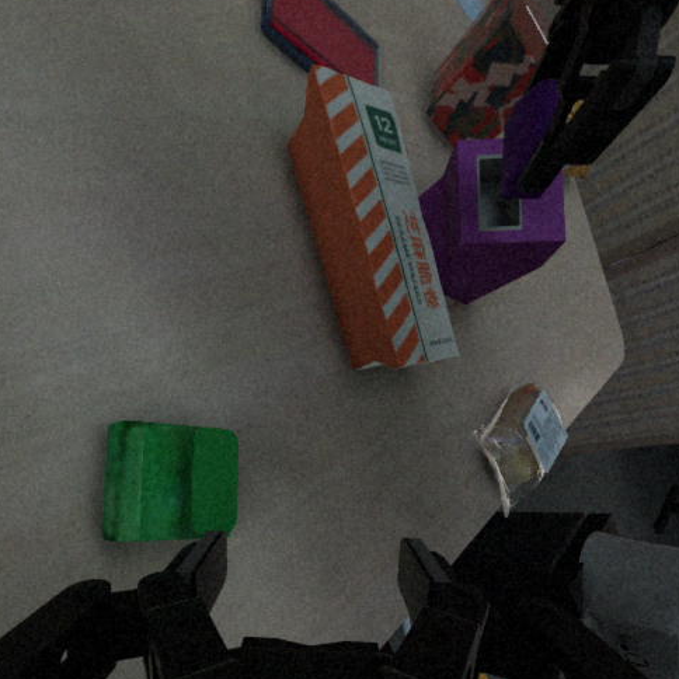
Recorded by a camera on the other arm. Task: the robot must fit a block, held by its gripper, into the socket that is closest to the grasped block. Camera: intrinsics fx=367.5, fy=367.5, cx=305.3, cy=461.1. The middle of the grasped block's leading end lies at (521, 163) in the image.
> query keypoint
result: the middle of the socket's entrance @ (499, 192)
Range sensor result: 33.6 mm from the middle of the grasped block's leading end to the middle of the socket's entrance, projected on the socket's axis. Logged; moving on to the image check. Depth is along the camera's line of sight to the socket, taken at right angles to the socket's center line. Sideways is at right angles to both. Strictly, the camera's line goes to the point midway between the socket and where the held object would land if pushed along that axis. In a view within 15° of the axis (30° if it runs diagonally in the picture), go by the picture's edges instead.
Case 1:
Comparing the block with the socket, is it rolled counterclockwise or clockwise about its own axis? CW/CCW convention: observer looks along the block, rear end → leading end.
clockwise
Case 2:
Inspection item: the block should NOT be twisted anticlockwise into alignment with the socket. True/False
False
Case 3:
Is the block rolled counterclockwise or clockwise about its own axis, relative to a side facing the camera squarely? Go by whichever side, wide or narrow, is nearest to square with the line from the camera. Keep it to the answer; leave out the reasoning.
counterclockwise
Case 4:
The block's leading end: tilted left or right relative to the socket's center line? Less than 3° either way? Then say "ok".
ok
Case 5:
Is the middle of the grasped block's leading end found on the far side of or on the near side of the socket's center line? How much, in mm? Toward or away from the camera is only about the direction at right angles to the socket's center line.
near side, 3.3 mm
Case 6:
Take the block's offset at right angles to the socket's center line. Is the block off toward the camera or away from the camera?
toward the camera
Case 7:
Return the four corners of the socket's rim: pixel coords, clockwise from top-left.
(479, 158), (517, 157), (520, 225), (481, 227)
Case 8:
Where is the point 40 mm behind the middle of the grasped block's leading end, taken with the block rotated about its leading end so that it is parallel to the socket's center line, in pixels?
(552, 112)
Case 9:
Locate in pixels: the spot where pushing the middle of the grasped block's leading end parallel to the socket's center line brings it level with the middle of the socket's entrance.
(501, 197)
